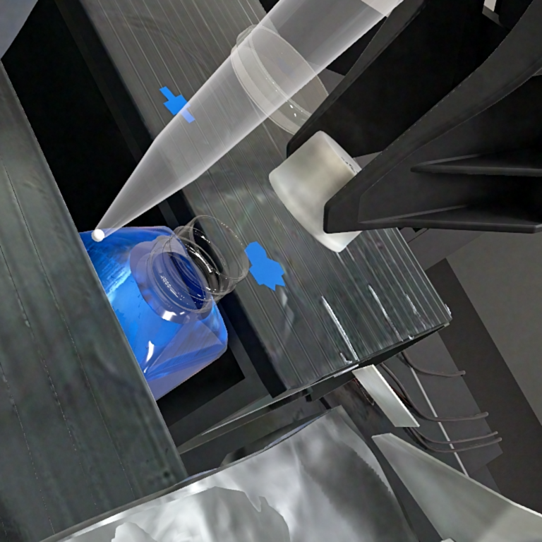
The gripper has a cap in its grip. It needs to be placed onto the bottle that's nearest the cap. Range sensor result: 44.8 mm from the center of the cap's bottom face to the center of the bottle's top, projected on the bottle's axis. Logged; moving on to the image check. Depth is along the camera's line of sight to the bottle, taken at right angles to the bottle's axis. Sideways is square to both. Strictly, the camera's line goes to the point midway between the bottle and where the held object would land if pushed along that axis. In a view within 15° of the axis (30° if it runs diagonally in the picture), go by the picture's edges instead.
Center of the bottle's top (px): (221, 246)
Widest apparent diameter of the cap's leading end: 105 px
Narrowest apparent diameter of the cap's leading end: 21 px
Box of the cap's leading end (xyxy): [268, 173, 340, 252]
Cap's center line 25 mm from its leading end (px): (353, 168)
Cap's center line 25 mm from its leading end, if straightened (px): (354, 174)
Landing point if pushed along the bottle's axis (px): (229, 272)
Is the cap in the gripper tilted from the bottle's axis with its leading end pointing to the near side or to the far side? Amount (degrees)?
Near side, 14°
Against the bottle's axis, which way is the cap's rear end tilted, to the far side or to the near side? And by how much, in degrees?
Far side, 14°
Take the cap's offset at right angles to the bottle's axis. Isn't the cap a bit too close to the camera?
Yes
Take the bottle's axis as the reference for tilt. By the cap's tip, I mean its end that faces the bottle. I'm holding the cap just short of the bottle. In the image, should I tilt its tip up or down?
Up
